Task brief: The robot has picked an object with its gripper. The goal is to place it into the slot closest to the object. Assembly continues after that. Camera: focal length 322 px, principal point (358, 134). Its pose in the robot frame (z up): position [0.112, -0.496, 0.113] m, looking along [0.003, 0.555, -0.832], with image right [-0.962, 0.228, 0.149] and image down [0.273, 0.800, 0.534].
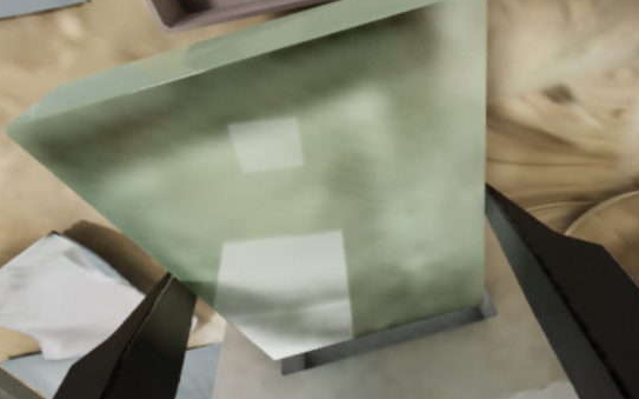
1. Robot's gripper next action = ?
Tilt the object's back end 4 degrees away from the camera, pivoting on its leading end. Shift the object 2.3 mm right and 3.2 mm towards the camera. Then push it straight in.
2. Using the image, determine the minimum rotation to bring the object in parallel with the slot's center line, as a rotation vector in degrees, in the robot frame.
[4, 0, -1]
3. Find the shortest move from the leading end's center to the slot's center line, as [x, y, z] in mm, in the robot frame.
[-2.8, 0.0, 2.8]
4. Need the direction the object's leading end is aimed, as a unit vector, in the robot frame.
[-0.01, 1.00, -0.07]
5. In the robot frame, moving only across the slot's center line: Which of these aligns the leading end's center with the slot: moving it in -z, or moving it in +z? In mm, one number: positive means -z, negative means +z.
-2.8
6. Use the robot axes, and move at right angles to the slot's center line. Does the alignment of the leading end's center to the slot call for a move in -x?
Yes
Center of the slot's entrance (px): (384, 320)
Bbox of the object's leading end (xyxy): [273, 263, 485, 361]
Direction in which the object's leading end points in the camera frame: [0.23, 0.76, 0.61]
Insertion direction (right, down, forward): [0.23, 0.80, 0.55]
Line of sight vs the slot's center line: 27 degrees
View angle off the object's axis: 25 degrees
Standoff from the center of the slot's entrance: 3.9 mm
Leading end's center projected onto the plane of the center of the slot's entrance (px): (376, 315)
